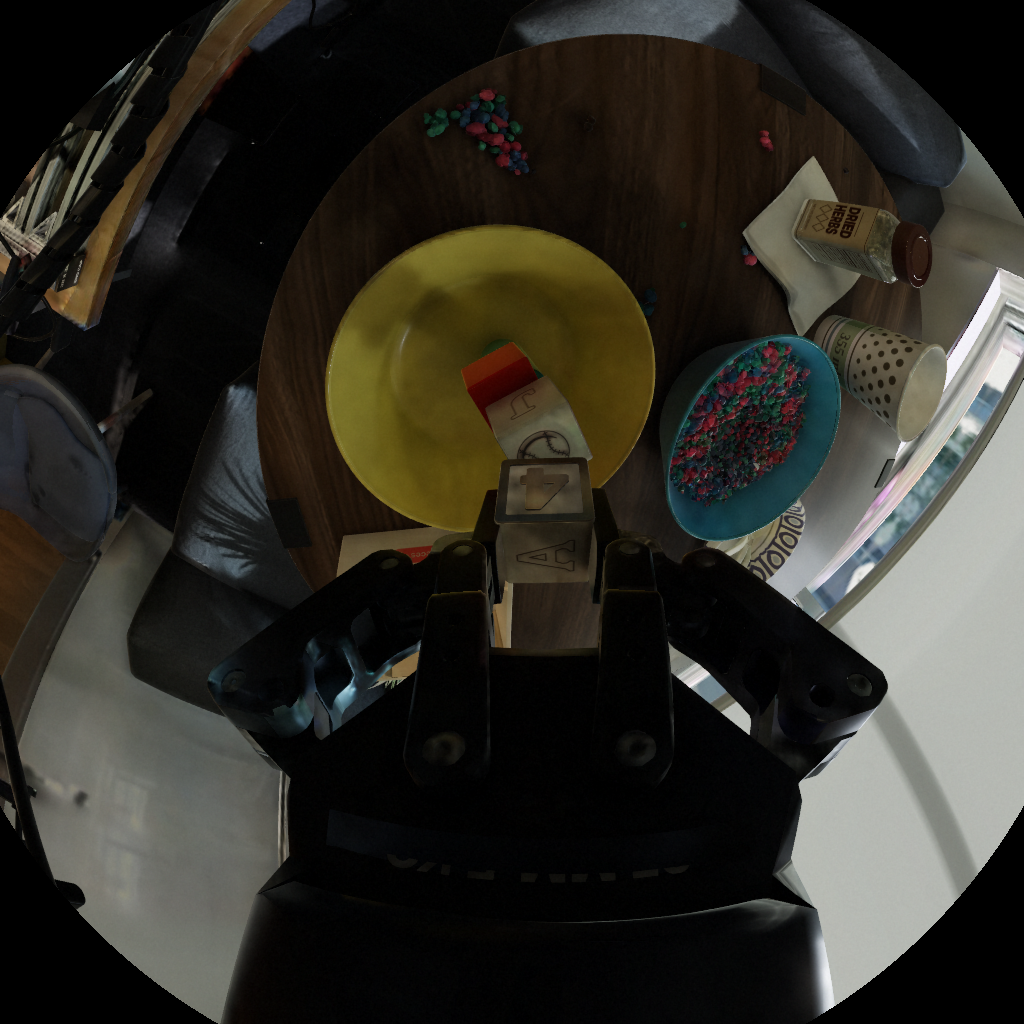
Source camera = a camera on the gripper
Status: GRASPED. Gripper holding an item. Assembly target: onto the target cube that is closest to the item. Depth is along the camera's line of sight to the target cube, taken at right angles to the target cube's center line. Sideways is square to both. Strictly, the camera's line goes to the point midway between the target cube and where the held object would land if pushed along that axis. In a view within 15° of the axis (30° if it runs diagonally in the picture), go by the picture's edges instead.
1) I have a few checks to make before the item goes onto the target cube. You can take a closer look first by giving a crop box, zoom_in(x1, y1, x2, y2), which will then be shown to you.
zoom_in(390, 330, 650, 590)
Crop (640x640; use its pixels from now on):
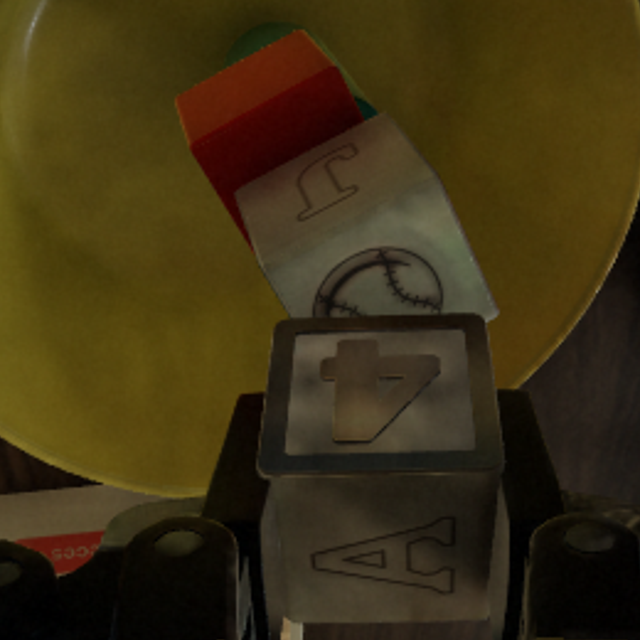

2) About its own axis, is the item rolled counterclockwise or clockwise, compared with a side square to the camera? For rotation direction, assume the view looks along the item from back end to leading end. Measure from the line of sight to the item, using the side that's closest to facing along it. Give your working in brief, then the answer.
Across its leading end, its midline runs from (285, 399) to (482, 392)
Square to the camera, that would run from (285, 397) to (482, 395)
So it's rolled about 2° counterclockwise
Answer: Counterclockwise

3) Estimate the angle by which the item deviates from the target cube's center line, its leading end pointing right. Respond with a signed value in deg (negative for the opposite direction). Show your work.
Leading end at (384, 395)
30 mm back along its center line: (384, 551)
If it were straight, that would be at (443, 531)
The difference has a component of 61.9 px left
At about 7.93 px/mm, that's 61.9 / 7.93 = 7.8 mm
Its back end leans asin(7.8 / 30) = 15° that way, so its leading end points right
Answer: 15

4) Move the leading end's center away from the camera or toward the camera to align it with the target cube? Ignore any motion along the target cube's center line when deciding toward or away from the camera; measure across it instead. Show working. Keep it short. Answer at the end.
Leading end at (384, 395), target cube at (387, 293)
Gap along the axis ≈ 15.5 mm
Pushed straight on, it lands at (359, 341)
Its miss has a component of 30.9 px away from the camera
Scale that way ≈ 5.24 px/mm
Offset = 30.9 / 5.24 = 5.9 mm
Answer: Toward

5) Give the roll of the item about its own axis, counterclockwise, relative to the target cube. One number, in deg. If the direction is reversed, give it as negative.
-21

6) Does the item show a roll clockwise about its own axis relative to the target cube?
Yes

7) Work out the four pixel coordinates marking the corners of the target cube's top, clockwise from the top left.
(257, 267), (439, 172), (503, 318), (340, 402)

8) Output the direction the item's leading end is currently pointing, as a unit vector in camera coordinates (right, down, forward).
[0.06, -0.69, 0.72]

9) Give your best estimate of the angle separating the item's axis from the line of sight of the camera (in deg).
41°
